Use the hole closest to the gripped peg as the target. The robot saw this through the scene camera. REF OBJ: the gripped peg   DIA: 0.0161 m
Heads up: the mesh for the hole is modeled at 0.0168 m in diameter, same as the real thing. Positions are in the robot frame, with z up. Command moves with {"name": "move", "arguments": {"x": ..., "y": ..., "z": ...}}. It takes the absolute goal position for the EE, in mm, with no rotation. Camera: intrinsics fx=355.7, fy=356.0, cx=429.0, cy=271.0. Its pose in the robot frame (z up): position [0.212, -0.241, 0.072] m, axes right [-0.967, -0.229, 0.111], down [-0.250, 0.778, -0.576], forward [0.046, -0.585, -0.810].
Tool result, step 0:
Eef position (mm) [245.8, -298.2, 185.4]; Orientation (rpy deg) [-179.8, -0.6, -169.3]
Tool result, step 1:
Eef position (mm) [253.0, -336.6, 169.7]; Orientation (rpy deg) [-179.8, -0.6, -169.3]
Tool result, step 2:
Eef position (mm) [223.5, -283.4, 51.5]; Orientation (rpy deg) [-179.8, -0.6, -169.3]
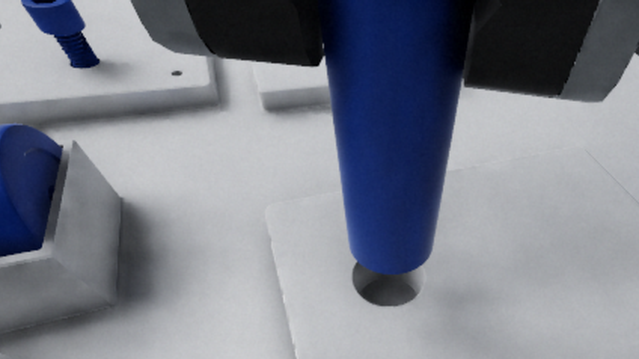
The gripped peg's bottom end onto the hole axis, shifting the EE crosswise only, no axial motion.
{"name": "move", "arguments": {"x": 224.6, "y": -286.5, "z": 51.5}}

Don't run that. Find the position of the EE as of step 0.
[245.8, -298.2, 185.4]
